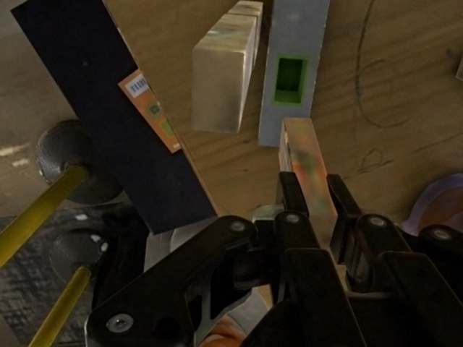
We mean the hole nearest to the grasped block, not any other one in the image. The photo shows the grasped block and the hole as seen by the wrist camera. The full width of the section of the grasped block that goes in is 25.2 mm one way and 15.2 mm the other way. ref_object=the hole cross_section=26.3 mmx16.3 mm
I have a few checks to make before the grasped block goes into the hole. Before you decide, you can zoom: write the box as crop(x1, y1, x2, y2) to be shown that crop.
crop(210, 20, 410, 220)
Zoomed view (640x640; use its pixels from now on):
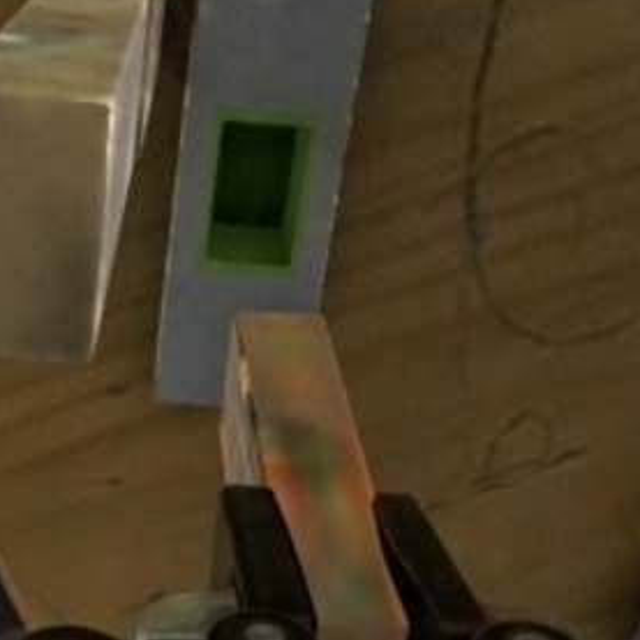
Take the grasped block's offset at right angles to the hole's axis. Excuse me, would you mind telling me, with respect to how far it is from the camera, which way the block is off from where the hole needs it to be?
Too far from the camera
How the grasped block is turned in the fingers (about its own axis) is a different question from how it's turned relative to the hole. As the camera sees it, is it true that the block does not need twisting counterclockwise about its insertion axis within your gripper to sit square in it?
Yes
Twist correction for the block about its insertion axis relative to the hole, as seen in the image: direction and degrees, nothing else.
clockwise 2°
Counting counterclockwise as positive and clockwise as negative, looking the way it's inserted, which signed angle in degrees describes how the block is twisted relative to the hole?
2°
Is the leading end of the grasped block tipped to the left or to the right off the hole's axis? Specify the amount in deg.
left, 1 degree
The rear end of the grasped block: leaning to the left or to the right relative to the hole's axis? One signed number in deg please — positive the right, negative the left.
+1
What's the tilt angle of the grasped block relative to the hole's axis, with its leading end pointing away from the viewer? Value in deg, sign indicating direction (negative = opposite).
-9
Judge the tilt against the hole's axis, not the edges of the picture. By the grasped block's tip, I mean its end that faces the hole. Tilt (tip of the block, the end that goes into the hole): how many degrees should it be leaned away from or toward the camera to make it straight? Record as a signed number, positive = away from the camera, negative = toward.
9°
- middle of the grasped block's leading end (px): [269, 375]
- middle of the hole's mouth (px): [257, 195]
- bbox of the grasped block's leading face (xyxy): [219, 309, 323, 436]
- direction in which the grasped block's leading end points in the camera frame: [0.03, -0.61, 0.79]
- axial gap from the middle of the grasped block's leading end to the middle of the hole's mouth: 31.8 mm
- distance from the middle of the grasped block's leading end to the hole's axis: 22.5 mm
